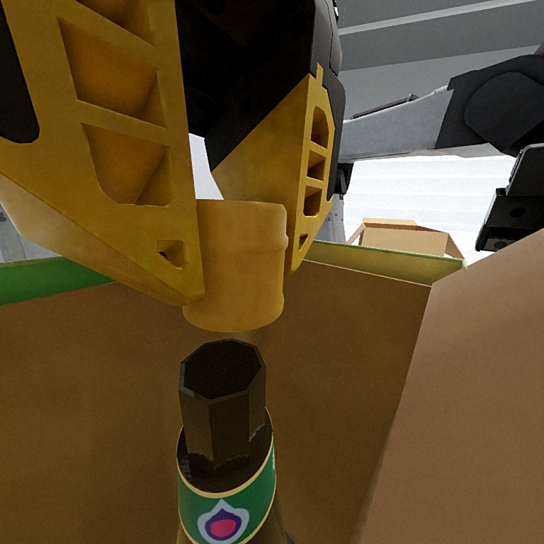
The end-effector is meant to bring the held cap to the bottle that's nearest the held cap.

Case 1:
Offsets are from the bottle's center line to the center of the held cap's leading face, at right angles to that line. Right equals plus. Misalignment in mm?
4.7 mm

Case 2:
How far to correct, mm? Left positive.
4.7 mm

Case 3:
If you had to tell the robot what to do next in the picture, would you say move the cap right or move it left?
I'd say move it left.

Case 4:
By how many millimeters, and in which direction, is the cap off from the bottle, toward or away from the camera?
8.9 mm away from the camera

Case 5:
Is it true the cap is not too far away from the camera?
No
